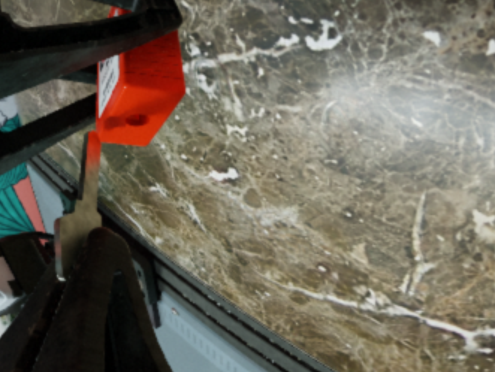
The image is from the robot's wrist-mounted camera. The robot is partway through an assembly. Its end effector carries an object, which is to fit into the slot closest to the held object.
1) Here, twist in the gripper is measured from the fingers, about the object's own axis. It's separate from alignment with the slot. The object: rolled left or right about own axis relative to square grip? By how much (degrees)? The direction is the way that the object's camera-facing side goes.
Can't tell exactly from this view: somewhere between 23 degrees left and 10 degrees right. A closer look or another angle would help.
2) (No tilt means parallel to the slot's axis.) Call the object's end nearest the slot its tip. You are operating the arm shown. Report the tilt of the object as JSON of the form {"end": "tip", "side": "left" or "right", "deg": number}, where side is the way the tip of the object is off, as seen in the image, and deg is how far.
{"end": "tip", "side": "right", "deg": 2}
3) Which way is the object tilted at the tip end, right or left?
Right
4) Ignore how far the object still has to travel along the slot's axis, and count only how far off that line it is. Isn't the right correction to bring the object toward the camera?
Yes
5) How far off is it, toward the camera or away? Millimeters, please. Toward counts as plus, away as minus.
-5.3 mm
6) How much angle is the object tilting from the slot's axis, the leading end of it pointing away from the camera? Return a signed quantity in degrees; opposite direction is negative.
11
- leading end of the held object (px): [93, 132]
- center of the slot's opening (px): [137, 120]
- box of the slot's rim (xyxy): [124, 114, 150, 126]
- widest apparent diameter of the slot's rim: 25 px
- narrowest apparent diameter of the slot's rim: 12 px
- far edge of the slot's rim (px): [137, 126]
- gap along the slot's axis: 1.6 mm
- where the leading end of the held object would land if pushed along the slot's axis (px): [93, 128]
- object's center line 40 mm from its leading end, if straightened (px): [90, 247]
